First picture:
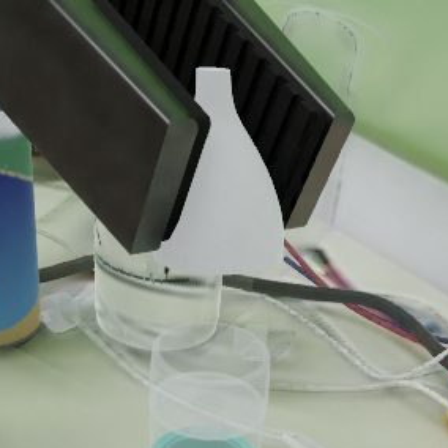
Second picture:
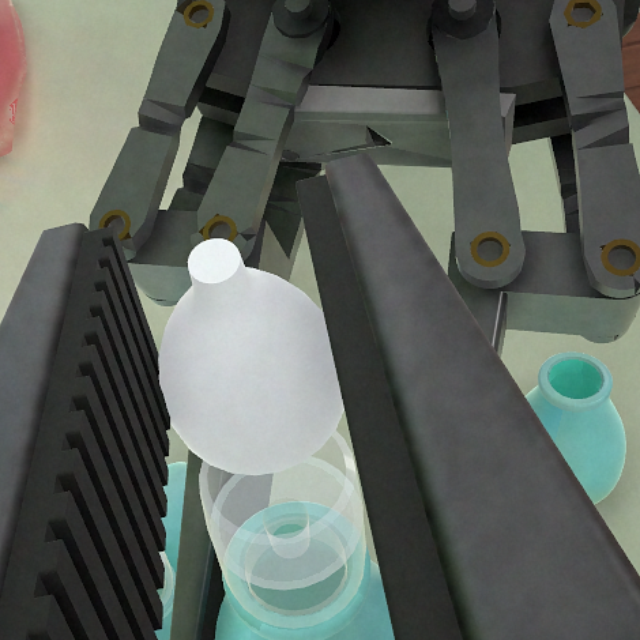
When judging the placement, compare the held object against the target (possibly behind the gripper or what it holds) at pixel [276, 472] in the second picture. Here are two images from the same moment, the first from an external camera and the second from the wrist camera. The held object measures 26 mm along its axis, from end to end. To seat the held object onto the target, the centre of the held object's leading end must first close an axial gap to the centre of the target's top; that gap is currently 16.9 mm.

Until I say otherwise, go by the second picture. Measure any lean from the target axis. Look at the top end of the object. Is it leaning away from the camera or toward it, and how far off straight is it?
Toward the camera, 12 degrees
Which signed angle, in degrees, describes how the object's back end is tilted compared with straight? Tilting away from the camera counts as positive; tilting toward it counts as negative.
-12°
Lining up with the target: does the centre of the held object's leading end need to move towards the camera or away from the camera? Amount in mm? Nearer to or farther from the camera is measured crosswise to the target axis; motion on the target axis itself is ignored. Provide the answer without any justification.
0.4 mm away
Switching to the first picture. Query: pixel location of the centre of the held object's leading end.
(218, 255)
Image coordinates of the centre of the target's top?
(212, 350)
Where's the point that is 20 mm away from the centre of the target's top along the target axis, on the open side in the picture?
(221, 237)
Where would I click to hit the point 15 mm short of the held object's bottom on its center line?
(215, 152)
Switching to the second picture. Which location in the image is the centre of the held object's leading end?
(257, 390)
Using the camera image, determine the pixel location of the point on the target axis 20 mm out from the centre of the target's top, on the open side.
(252, 369)
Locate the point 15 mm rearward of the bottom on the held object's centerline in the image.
(235, 323)
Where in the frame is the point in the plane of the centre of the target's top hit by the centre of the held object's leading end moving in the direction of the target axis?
(276, 475)
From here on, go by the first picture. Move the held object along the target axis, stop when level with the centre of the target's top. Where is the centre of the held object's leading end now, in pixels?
(210, 349)
